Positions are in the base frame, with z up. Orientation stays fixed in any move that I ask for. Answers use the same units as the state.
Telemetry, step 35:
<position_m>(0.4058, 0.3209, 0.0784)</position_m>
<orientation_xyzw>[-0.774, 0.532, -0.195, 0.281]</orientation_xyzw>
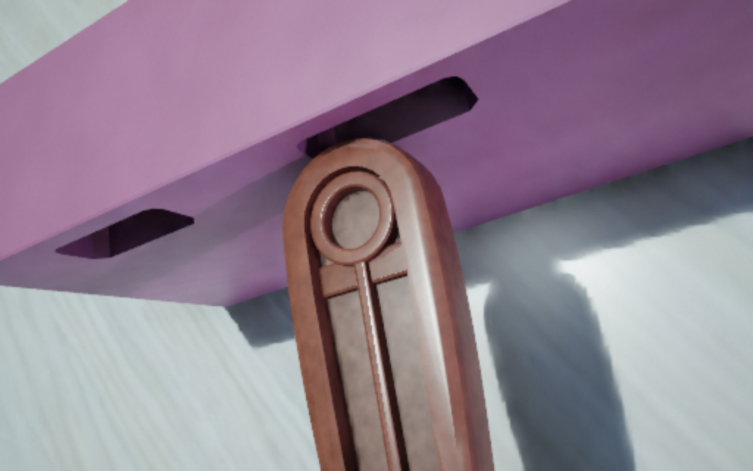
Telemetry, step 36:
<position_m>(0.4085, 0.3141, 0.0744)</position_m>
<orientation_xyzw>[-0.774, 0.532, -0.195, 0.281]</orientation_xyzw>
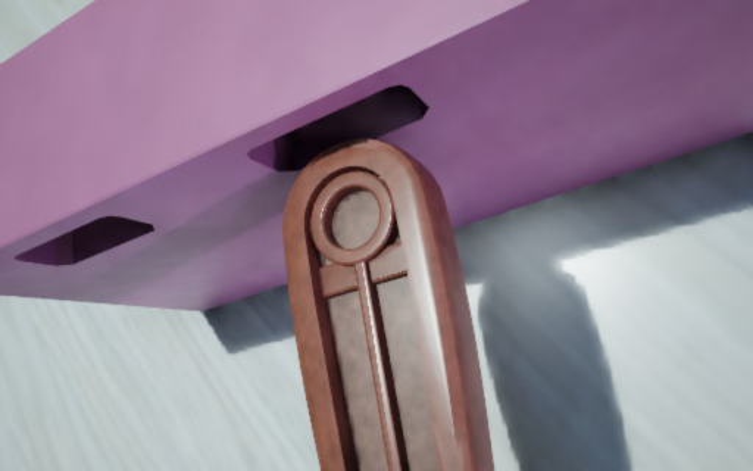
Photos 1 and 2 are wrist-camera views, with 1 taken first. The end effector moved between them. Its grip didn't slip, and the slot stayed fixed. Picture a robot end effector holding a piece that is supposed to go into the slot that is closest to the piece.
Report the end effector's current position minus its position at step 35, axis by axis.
(0.0027, -0.0068, -0.0040)
